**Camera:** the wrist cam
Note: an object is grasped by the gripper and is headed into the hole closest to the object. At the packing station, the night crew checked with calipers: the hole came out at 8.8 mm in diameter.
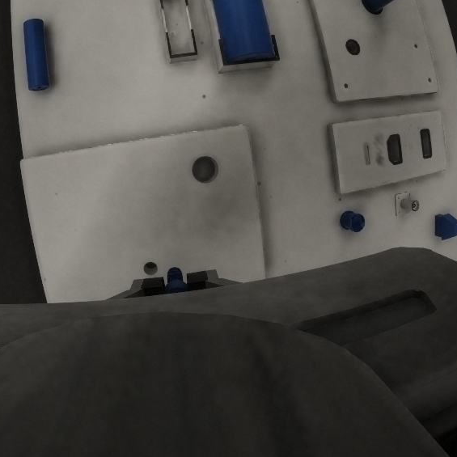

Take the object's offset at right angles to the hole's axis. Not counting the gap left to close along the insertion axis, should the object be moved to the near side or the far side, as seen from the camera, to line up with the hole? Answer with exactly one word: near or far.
far
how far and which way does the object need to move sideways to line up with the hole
14.2 mm left
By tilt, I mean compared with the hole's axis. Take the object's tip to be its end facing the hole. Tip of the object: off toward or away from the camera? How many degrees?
Toward, 6.2°
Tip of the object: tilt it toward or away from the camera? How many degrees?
Away, 6.2°
